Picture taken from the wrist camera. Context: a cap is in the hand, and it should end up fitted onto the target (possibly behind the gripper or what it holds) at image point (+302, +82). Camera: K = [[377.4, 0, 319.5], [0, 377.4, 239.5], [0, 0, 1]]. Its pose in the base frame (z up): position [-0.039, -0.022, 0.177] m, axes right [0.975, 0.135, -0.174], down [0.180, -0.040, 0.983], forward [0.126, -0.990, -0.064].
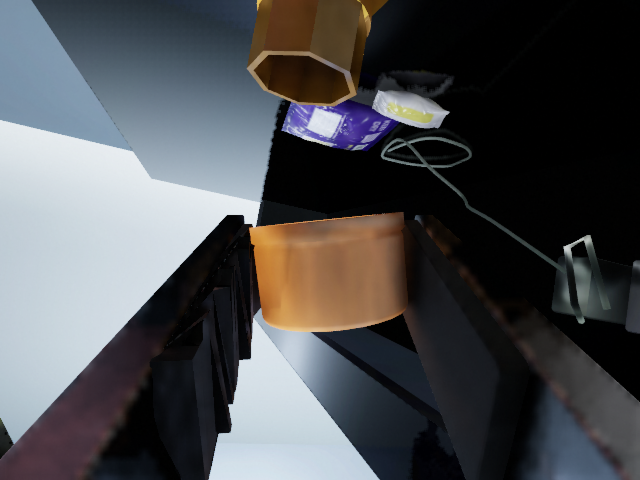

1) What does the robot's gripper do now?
Swing the cap's rear end 16° left and 6° to the near side, pivoting on its leading end. Shift the cap 10.3 mm left and 8.6 mm to the far side. Then guide it straight on.
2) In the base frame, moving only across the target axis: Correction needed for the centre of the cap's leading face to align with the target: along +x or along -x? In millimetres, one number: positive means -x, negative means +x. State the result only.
9.7
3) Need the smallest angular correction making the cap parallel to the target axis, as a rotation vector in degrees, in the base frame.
[-5, -17, 0]
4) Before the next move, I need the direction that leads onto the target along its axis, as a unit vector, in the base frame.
[0.00, 0.00, -1.00]
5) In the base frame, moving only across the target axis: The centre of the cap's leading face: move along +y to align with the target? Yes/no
no
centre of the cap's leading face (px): (325, 219)
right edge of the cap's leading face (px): (400, 212)
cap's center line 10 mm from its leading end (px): (330, 268)
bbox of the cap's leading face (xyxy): [249, 211, 403, 227]
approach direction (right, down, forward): [0.17, -0.98, 0.06]
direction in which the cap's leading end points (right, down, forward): [-0.10, -0.99, -0.06]
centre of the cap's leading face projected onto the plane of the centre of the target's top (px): (351, 72)
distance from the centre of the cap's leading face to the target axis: 13.4 mm
